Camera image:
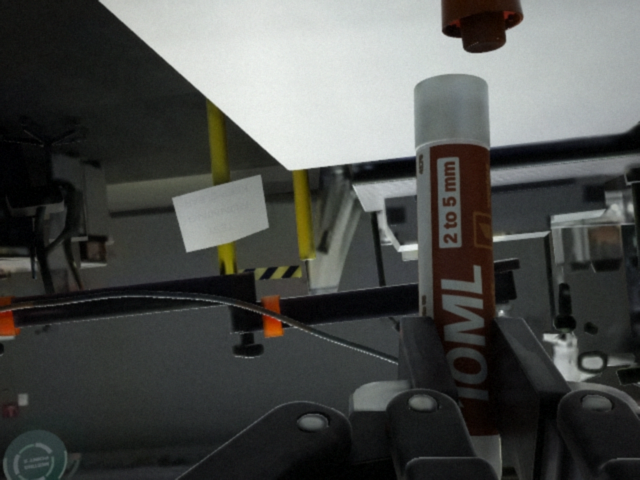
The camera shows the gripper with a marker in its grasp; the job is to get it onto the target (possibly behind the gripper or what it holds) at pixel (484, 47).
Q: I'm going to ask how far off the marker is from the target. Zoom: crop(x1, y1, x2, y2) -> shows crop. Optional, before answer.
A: crop(320, 0, 610, 290)
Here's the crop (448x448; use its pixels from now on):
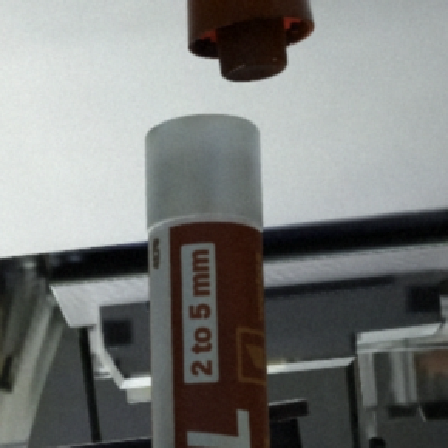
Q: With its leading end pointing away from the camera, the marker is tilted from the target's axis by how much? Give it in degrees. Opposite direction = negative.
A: 9
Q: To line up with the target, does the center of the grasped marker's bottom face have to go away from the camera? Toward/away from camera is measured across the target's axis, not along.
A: No
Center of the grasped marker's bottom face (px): [201, 135]
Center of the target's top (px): [254, 73]
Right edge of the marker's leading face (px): [259, 130]
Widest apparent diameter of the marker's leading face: 115 px
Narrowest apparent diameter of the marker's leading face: 43 px
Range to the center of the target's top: 18.8 cm
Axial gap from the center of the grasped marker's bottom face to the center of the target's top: 7.4 mm
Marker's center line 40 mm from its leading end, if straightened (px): [229, 388]
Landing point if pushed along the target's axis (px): [196, 89]
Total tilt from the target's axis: 10°
